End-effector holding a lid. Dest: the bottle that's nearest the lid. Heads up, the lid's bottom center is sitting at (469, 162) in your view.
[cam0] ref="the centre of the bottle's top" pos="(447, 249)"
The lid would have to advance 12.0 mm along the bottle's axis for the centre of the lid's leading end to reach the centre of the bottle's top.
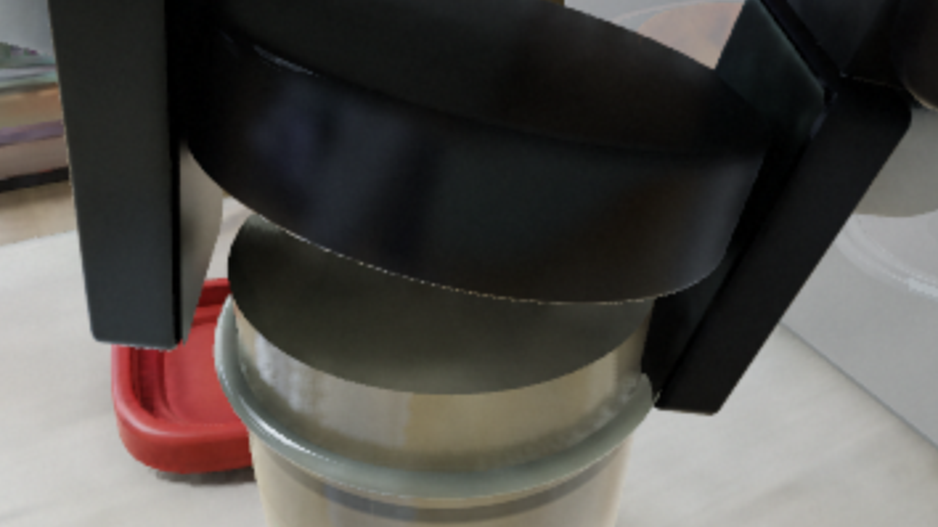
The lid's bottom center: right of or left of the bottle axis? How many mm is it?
2 mm right

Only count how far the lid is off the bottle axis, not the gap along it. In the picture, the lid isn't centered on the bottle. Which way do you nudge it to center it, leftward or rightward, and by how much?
Leftward, 2 mm

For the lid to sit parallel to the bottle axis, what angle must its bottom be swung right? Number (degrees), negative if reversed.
10

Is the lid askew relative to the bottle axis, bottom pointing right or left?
left

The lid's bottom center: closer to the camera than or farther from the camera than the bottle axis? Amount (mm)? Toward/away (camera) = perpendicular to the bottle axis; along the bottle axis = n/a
3 mm closer

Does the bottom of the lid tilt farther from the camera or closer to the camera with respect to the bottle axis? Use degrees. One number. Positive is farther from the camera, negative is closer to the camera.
-7

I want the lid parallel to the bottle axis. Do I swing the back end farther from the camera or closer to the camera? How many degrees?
7 degrees closer

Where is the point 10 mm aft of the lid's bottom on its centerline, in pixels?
(493, 53)

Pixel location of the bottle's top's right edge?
(656, 256)

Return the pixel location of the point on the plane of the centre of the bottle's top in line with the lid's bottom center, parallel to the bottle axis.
(465, 267)

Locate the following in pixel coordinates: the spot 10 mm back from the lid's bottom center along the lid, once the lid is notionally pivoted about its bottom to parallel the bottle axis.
(472, 54)

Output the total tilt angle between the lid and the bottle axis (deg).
12
